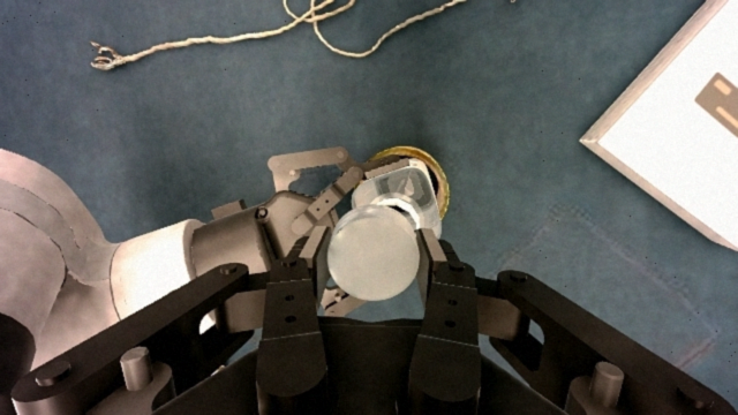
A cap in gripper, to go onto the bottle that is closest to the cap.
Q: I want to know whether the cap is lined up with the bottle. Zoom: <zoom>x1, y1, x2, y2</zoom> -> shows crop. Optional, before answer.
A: <zoom>290, 150, 450, 310</zoom>
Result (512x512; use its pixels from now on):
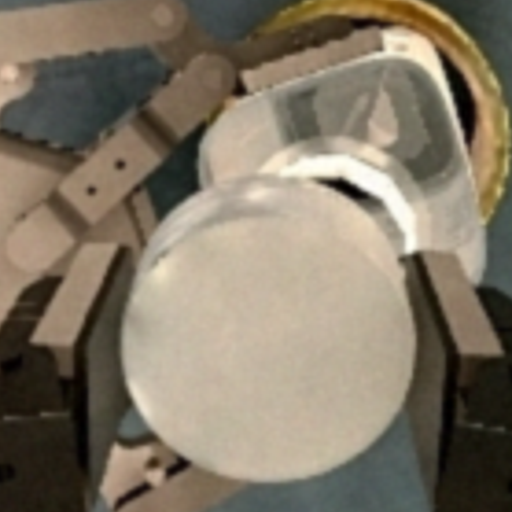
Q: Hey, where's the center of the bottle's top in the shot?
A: [323, 259]
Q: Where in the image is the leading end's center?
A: [269, 303]
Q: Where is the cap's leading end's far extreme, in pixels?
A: [225, 417]
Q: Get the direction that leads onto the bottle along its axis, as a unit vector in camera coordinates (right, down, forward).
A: [0.15, -0.20, 0.97]
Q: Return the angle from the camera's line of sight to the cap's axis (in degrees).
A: 23°
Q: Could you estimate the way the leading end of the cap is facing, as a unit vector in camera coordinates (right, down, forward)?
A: [0.03, -0.28, 0.96]
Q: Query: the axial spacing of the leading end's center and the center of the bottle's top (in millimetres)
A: 41.0 mm
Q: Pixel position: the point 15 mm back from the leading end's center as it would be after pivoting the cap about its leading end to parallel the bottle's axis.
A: [254, 337]
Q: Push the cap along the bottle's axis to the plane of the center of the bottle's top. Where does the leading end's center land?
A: [298, 235]
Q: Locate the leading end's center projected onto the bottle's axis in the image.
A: [299, 332]
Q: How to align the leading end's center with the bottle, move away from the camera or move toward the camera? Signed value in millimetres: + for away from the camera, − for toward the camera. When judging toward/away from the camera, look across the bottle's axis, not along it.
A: 2.6
